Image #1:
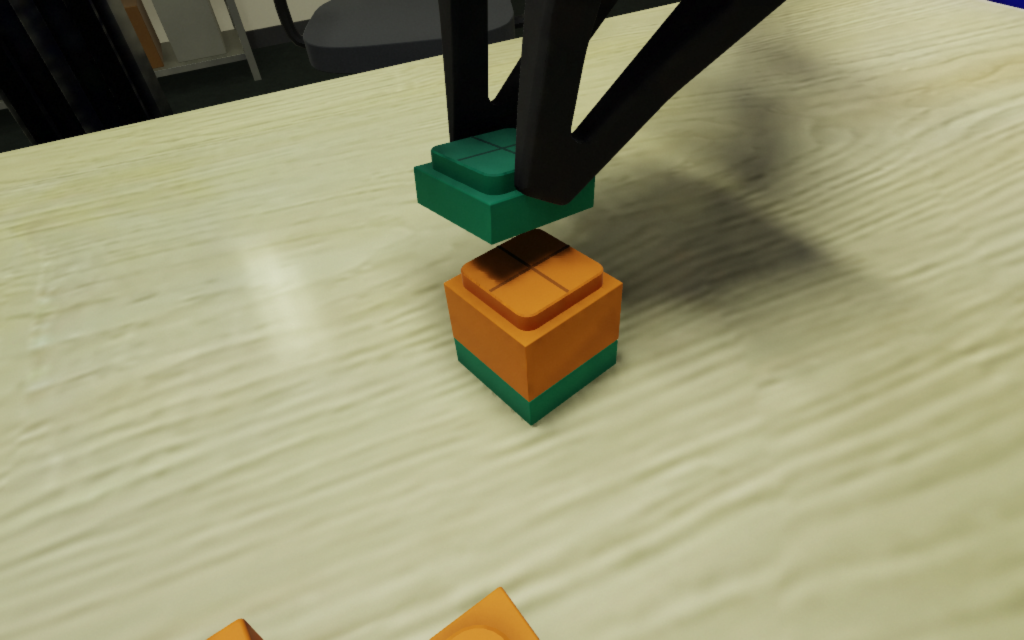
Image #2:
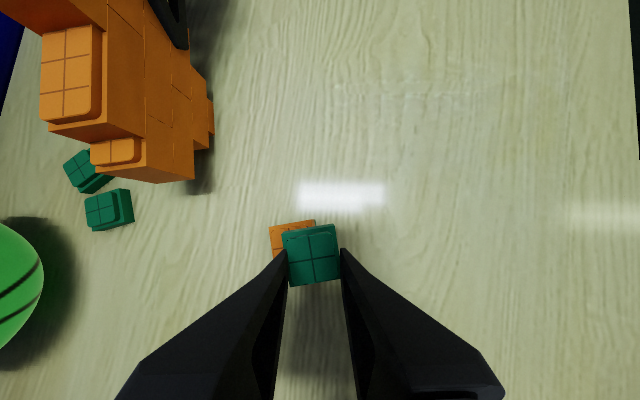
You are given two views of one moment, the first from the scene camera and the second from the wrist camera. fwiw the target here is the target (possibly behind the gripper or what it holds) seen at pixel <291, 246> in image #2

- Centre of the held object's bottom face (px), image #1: (504, 204)
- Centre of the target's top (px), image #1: (531, 267)
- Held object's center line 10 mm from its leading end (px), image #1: (502, 166)
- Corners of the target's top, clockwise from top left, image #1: (454, 267), (535, 223), (610, 267), (525, 320)
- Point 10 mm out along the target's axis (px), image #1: (529, 233)
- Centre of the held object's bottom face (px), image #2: (312, 252)
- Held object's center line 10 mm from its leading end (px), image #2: (312, 256)
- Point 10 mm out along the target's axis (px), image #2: (287, 248)
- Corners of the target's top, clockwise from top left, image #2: (269, 230), (307, 223), (314, 263), (275, 269)
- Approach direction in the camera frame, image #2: [0.08, 0.10, 0.99]
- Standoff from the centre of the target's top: 9 mm
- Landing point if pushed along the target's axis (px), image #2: (314, 249)
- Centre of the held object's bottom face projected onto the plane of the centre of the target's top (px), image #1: (506, 234)
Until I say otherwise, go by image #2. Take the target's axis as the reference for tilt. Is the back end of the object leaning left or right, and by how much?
Right, 6°
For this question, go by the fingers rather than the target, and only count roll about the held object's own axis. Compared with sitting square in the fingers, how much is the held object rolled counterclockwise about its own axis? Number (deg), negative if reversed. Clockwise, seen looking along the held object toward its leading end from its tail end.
8
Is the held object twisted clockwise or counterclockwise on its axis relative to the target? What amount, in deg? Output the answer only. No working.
1 degree clockwise
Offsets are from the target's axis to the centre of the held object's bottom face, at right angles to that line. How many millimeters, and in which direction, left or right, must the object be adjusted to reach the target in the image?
16 mm, left
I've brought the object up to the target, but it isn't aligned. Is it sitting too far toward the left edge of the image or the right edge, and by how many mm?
The right edge, 16 mm
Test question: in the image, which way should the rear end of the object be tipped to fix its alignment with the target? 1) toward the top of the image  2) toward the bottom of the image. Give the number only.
1
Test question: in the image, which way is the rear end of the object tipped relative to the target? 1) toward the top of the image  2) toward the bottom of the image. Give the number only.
2
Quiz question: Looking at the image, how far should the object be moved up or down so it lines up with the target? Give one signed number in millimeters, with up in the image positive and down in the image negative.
+2 mm
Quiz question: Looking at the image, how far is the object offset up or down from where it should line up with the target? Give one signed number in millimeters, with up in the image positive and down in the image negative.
-2 mm
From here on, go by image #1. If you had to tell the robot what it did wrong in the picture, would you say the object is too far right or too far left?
I'd say it's too far left.
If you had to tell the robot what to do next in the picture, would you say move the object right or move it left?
I'd say move it right.
